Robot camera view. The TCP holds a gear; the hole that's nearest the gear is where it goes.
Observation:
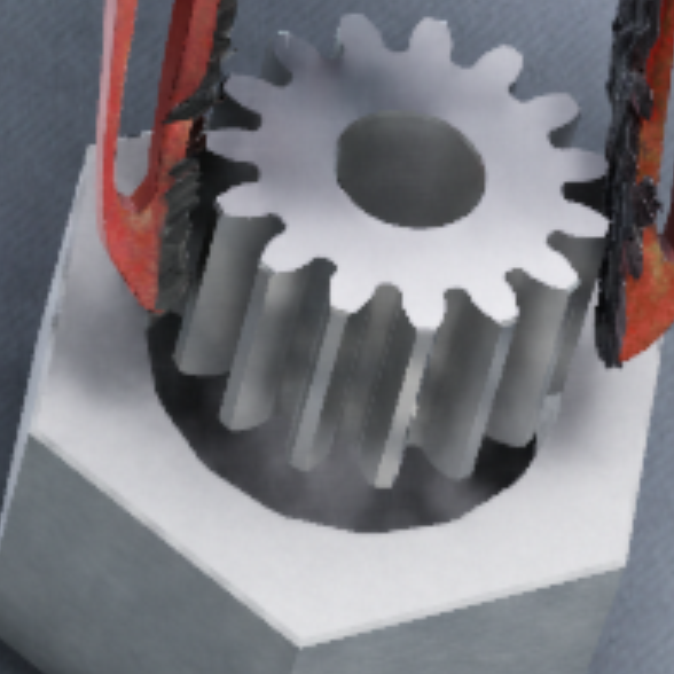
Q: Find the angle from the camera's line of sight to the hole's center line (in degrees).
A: 33°
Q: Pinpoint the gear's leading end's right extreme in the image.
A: [564, 387]
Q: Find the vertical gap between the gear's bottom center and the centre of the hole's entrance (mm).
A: 4 mm
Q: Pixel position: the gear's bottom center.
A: [365, 327]
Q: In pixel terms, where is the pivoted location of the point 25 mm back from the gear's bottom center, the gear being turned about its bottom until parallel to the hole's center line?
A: [405, 197]
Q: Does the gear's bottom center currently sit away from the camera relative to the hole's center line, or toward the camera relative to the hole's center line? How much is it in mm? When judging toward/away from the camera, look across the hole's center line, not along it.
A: away, 1 mm
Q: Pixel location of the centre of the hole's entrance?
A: [355, 350]
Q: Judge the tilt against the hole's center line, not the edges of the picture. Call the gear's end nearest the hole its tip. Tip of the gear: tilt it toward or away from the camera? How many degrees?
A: Away, 8°
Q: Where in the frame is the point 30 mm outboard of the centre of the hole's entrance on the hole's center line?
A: [403, 195]
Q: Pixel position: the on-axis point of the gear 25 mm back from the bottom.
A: [408, 170]
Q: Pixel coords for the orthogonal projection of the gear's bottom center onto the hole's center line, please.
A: [361, 330]
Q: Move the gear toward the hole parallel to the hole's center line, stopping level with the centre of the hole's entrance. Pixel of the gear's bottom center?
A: [358, 347]
